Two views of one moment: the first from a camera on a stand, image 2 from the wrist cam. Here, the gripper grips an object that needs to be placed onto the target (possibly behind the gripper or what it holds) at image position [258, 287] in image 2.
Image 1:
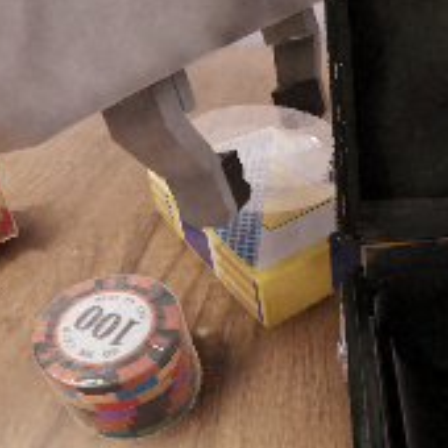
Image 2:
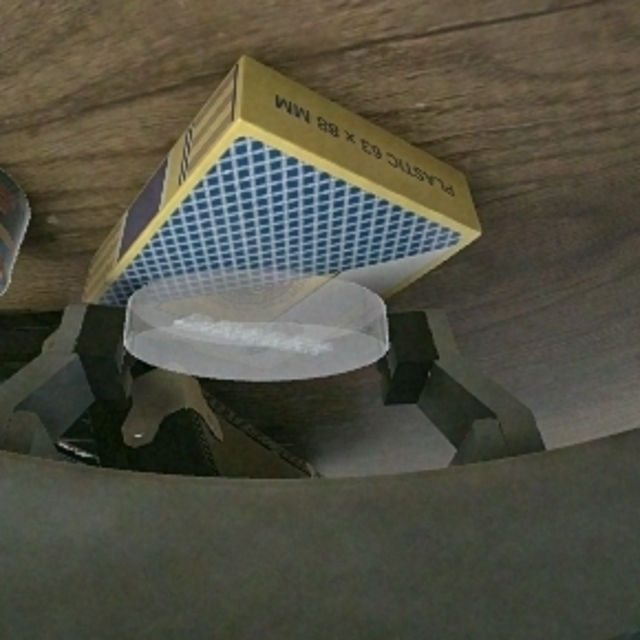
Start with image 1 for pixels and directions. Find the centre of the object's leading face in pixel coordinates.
(262, 163)

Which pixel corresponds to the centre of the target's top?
(267, 183)

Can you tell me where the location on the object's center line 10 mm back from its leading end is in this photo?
(264, 139)

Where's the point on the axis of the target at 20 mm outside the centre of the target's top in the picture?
(261, 134)

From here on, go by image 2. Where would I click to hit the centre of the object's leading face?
(256, 315)

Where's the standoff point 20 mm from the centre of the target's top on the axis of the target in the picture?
(257, 361)

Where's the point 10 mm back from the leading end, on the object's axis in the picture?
(256, 356)

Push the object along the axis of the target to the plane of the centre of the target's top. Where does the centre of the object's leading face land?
(256, 286)

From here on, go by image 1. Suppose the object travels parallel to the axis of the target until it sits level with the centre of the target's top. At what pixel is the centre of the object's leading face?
(265, 183)

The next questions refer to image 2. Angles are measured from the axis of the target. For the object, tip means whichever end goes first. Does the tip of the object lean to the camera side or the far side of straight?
It leans to the camera side, by 10.2°.

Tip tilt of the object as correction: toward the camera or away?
As correction, the tip should be tilted 10.2° away from the camera.
